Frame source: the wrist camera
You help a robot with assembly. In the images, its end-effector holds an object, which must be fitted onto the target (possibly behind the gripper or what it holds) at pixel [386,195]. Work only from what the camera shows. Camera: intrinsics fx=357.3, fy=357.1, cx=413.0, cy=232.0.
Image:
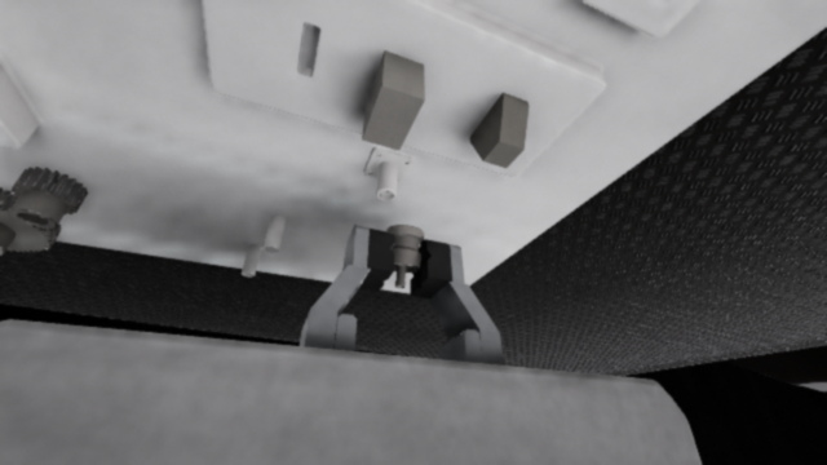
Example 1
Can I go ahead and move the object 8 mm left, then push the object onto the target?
Not yet. Tilt the object's back end 4° right and 12° toward the camera, pivoting on its leading end. Then make that move, and slide it straight on.
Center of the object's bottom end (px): (405, 231)
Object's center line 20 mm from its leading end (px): (400, 281)
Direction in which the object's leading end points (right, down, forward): [0.09, -0.94, 0.33]
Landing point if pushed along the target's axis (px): (406, 195)
